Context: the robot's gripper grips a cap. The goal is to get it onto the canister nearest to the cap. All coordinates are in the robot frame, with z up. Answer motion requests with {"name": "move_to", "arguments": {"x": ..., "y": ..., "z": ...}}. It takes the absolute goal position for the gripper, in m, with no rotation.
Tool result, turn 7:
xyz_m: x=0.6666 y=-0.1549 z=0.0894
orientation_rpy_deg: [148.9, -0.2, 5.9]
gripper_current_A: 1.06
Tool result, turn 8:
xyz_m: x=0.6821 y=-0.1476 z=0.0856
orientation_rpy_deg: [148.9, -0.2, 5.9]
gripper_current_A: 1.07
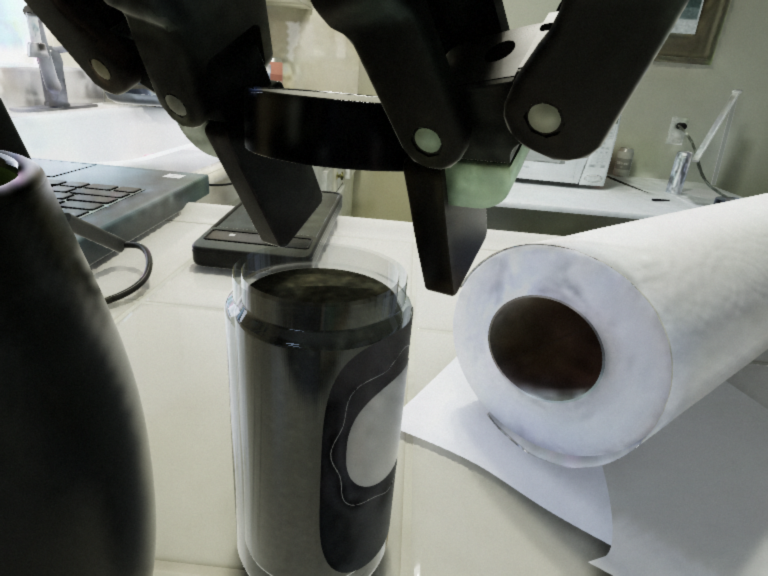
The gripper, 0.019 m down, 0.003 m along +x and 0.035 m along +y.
{"name": "move_to", "arguments": {"x": 0.6851, "y": -0.1126, "z": 0.0666}}
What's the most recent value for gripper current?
1.07 A
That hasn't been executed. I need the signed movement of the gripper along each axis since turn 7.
x=0.0155 y=0.0073 z=-0.0038
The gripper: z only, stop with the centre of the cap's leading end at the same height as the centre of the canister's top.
{"name": "move_to", "arguments": {"x": 0.6821, "y": -0.1476, "z": 0.0547}}
